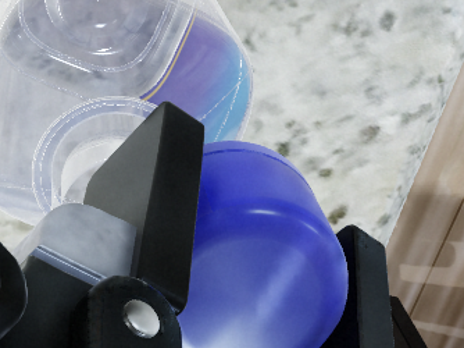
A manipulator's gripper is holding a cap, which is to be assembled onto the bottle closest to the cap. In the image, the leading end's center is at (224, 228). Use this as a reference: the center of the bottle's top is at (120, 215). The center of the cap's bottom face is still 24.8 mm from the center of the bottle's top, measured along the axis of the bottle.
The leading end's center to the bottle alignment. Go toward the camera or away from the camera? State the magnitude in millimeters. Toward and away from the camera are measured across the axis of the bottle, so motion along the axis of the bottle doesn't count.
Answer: away, 5.6 mm
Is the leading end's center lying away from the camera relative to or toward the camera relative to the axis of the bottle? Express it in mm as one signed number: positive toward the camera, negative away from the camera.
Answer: 5.6
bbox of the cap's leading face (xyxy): [129, 140, 316, 311]
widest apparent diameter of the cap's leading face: 191 px
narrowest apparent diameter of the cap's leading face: 168 px
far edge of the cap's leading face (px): (239, 308)
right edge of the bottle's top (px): (188, 200)
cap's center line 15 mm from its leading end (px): (240, 273)
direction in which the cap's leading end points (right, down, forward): [-0.21, -0.35, 0.91]
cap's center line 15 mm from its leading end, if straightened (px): (239, 273)
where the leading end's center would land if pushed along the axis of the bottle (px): (204, 168)
